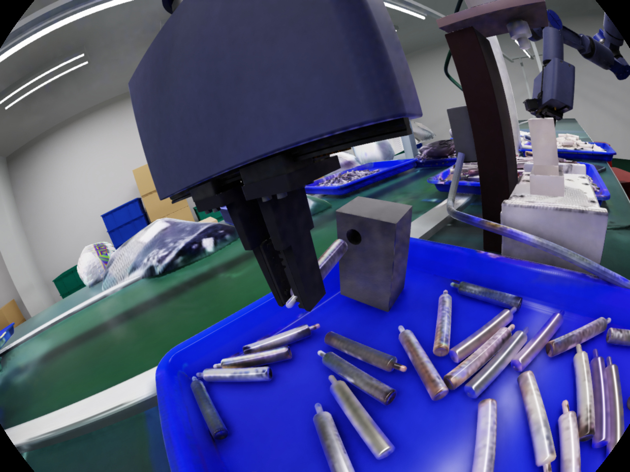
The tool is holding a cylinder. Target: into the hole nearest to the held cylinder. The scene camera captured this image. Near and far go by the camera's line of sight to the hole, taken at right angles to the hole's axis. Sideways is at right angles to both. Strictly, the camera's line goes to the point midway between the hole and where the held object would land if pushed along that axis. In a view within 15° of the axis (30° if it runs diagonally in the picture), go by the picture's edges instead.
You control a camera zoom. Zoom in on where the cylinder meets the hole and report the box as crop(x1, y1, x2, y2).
crop(290, 190, 390, 290)
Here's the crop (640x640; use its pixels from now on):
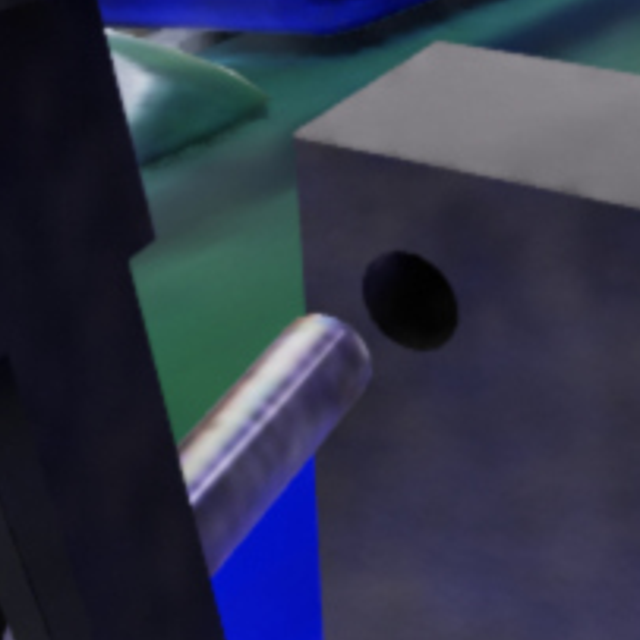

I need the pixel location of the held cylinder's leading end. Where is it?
(328, 355)

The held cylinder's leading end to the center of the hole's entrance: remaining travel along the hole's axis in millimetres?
14.2 mm

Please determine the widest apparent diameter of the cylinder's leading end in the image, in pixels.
99

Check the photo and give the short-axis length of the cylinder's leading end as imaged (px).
75

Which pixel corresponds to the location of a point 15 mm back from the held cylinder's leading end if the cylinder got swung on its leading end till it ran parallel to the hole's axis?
(250, 420)

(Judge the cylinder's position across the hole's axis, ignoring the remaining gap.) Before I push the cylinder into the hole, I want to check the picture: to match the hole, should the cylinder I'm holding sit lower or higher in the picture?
lower

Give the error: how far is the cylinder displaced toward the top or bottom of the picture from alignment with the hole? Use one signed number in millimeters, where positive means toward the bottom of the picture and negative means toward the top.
-1.3 mm

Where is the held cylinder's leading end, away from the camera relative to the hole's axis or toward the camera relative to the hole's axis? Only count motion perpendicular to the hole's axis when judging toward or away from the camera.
Away

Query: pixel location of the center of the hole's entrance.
(409, 301)

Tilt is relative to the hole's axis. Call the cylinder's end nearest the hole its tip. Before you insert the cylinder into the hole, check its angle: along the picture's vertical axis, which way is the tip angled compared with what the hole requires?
Up

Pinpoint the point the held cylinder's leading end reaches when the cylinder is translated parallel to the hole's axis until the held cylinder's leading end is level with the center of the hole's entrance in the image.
(394, 299)

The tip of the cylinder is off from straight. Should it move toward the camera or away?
toward

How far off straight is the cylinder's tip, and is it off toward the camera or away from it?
5°, away from the camera
